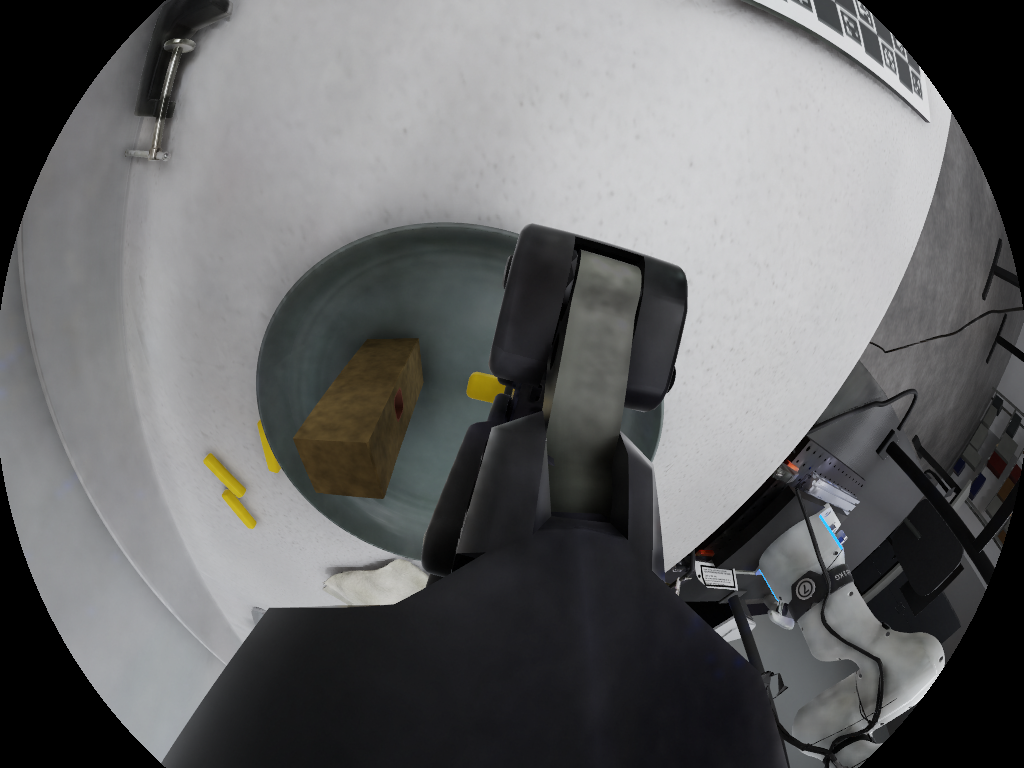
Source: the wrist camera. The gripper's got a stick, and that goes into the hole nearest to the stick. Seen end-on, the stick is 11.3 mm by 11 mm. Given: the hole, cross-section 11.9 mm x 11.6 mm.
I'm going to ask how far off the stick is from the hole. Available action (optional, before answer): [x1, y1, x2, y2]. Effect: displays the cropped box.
[350, 280, 550, 480]
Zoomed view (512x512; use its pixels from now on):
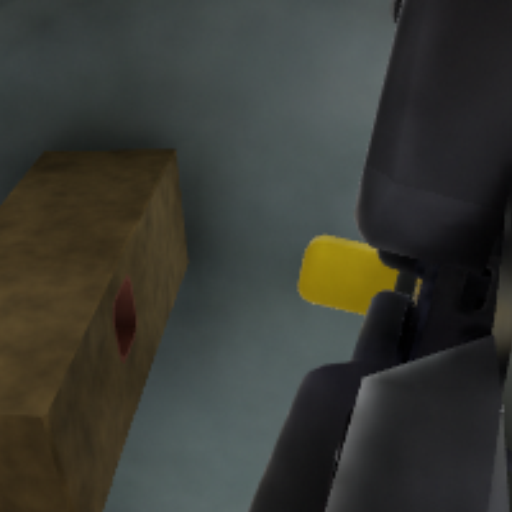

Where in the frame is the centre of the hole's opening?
(125, 318)

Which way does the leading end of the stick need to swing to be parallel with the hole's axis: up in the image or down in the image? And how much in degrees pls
Down, 12.6°

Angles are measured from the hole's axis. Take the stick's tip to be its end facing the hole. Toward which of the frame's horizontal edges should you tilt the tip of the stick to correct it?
Toward the bottom edge

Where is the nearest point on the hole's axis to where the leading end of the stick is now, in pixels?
(304, 320)

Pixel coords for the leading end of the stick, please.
(303, 264)

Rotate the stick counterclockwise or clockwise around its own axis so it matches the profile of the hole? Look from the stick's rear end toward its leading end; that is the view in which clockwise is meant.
Counterclockwise

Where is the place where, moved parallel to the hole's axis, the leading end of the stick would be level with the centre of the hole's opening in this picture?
(119, 264)

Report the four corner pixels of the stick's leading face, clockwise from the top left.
(312, 231), (301, 286), (293, 299), (305, 241)

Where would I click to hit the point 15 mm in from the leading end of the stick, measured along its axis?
(388, 284)

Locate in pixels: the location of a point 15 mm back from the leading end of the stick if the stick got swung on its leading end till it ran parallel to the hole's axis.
(390, 265)

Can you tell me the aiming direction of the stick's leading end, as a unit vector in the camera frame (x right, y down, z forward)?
[-0.97, -0.22, -0.04]

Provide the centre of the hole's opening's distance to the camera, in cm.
16.7 cm

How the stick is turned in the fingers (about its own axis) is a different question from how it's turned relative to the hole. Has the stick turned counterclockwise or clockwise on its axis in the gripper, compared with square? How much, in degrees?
Clockwise, 10.9°
